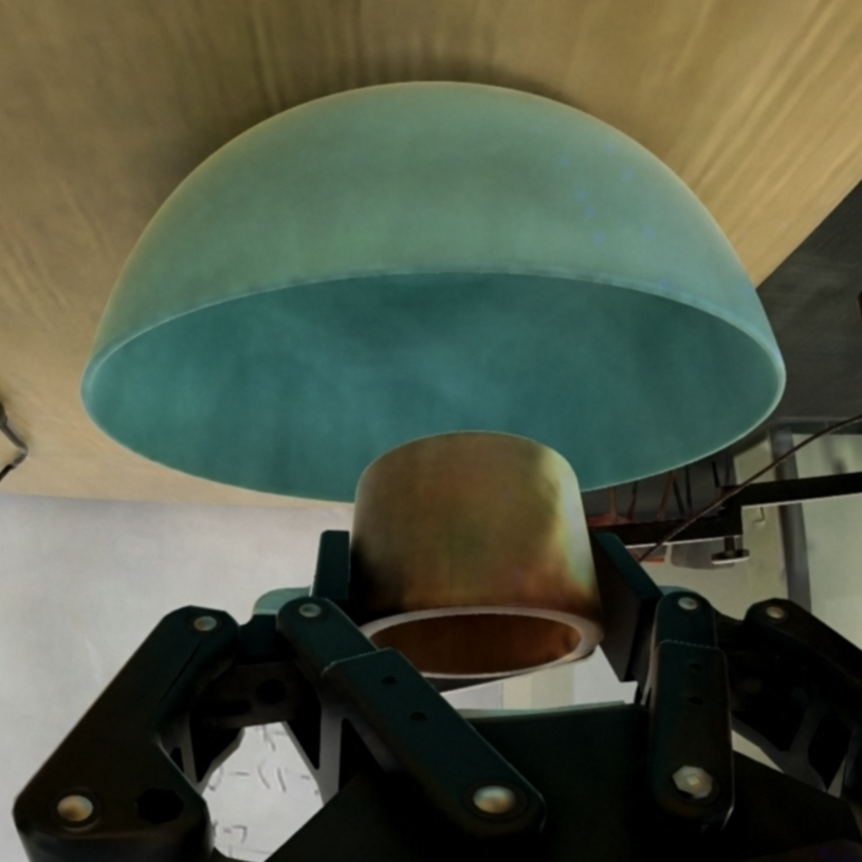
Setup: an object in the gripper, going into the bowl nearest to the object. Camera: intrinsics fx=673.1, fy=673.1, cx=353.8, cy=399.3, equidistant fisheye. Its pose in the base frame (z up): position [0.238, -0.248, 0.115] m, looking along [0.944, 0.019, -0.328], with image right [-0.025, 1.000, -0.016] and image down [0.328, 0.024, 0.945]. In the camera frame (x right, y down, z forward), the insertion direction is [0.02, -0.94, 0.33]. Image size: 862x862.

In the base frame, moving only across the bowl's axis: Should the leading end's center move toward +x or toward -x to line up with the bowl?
-x
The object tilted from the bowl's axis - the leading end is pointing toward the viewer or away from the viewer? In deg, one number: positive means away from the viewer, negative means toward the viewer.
18.1
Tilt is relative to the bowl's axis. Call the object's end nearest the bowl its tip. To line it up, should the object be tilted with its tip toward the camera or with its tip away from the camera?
Tilt it 18.1° with its tip toward the camera.
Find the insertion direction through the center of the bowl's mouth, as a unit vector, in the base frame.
[0.00, 0.00, -1.00]
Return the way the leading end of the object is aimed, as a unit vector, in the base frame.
[0.31, 0.05, -0.95]
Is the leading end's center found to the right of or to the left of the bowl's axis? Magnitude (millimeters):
7.7 mm right
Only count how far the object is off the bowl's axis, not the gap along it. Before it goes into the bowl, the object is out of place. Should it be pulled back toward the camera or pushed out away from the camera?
Pulled back
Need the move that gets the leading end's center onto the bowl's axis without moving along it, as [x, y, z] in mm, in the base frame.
[-13.1, -10.1, 0.0]
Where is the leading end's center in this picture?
(466, 488)
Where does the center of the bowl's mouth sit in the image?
(435, 441)
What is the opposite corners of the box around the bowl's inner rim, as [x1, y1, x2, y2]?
[90, 273, 777, 501]
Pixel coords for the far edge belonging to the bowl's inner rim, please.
(442, 501)
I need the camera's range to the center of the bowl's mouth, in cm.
16.8 cm
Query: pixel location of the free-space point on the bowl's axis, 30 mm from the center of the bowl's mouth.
(437, 561)
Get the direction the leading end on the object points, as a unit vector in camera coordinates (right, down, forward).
[0.06, -0.80, 0.60]
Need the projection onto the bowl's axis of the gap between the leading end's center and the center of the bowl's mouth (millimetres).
9.3
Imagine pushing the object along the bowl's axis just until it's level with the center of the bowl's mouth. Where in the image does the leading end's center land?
(465, 455)
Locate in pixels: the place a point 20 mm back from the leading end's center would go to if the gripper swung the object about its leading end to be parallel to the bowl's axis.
(468, 563)
